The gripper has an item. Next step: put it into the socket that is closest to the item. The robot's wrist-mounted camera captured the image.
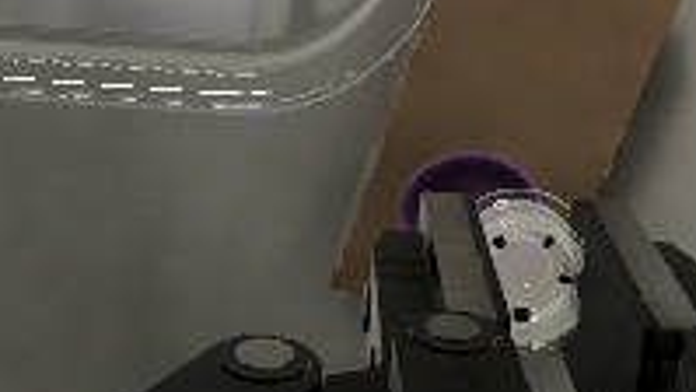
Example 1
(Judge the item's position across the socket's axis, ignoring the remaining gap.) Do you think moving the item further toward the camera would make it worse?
Yes
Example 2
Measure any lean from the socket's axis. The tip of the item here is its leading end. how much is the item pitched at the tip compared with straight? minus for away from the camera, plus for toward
-6°
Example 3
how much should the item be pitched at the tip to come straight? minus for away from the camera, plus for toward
+6°
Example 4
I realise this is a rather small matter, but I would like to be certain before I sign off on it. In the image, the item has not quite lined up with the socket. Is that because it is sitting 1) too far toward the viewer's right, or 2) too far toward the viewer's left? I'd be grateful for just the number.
1
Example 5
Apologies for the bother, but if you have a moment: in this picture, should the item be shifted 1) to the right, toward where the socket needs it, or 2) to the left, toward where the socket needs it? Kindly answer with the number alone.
2
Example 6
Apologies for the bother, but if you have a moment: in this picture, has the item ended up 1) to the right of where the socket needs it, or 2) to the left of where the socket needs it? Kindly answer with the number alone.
1
